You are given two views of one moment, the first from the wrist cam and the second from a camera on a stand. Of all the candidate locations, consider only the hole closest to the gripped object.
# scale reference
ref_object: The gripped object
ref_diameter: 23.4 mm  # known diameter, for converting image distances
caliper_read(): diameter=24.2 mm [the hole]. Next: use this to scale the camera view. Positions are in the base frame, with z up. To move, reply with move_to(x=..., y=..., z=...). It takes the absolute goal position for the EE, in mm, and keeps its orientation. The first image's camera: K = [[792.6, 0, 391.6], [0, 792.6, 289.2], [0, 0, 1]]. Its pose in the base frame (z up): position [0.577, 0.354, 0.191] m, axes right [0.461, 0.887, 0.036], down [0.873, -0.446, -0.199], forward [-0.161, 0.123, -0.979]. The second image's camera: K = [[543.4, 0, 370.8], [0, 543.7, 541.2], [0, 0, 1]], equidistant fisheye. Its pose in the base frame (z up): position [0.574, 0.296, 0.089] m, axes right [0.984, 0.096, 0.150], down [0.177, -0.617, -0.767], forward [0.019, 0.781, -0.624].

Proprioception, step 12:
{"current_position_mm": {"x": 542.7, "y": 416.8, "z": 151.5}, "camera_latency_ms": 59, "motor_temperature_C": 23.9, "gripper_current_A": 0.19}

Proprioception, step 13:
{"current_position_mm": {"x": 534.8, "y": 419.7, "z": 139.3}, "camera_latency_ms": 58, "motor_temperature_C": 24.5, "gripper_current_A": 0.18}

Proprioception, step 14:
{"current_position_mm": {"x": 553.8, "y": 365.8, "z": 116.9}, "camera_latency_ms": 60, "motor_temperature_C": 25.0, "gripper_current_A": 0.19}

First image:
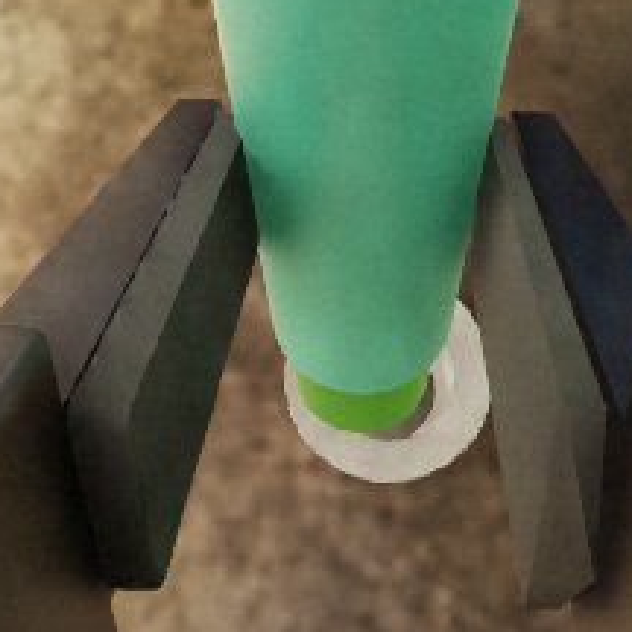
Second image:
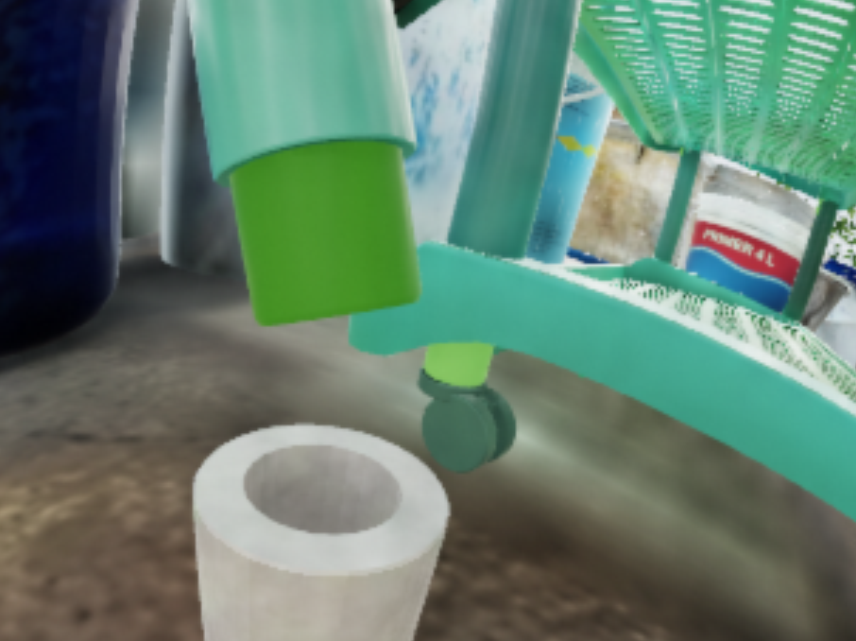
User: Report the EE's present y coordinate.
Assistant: 365.8

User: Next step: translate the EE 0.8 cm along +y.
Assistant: move_to(x=553.8, y=373.8, z=116.9)

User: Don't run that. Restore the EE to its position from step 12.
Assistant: move_to(x=542.7, y=416.8, z=151.5)
